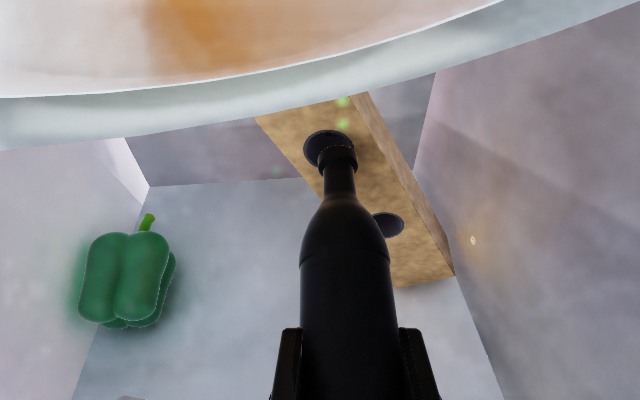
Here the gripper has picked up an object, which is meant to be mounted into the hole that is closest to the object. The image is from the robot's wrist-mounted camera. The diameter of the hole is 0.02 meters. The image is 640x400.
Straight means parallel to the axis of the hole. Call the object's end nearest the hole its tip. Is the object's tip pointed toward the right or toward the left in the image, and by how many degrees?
Toward the left, 5°
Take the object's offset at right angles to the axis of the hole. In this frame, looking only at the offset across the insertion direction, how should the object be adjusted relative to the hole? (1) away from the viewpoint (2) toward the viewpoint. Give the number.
1
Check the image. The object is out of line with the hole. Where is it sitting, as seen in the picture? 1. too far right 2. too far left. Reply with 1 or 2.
1
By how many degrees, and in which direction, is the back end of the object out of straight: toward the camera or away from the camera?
9°, away from the camera
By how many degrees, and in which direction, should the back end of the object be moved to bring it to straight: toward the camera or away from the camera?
9°, toward the camera
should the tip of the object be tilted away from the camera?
yes
